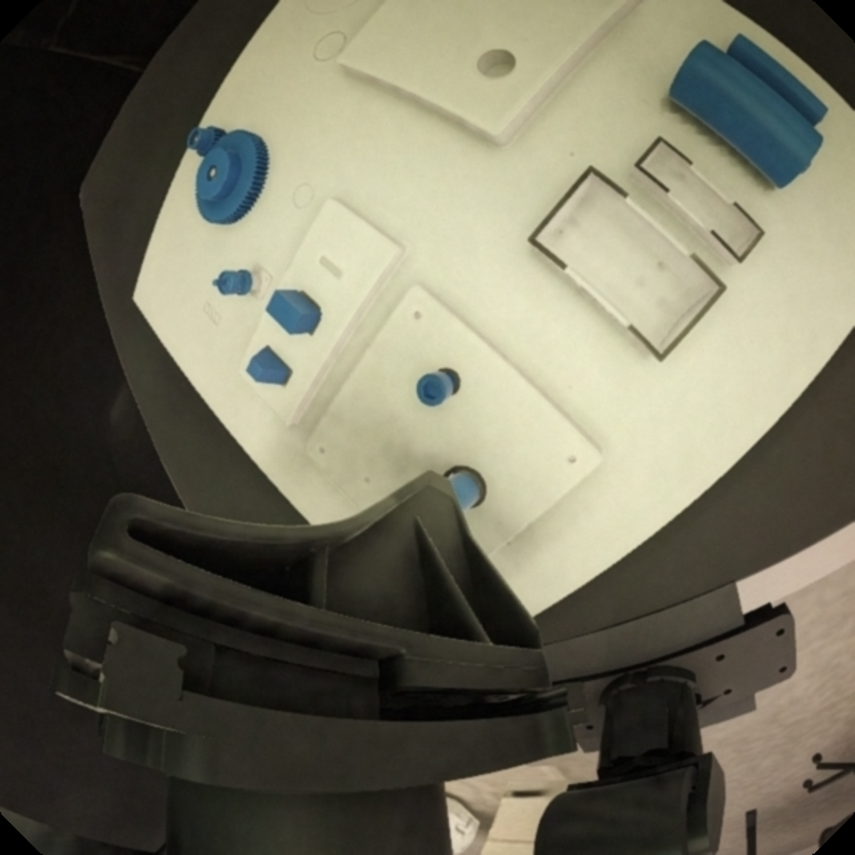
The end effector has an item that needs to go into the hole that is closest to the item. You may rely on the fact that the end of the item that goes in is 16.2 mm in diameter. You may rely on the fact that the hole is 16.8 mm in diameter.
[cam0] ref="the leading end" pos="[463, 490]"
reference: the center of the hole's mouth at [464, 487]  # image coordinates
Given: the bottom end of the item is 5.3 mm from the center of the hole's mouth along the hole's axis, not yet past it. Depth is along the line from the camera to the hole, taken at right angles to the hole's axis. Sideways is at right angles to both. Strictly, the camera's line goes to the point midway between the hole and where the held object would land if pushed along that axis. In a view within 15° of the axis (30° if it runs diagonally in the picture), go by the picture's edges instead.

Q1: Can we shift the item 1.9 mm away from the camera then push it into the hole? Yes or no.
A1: No. Tilt the item's back end 9° right and 4° away from the camera, pivoting on its leading end. Then make that move, and guide it straight in.
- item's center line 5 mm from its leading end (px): [458, 493]
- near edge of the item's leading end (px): [473, 477]
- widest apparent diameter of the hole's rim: 37 px
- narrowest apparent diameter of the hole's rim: 32 px
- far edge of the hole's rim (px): [454, 500]
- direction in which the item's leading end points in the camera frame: [0.47, -0.13, 0.87]
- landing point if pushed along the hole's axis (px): [466, 485]
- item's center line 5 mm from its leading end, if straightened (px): [459, 494]
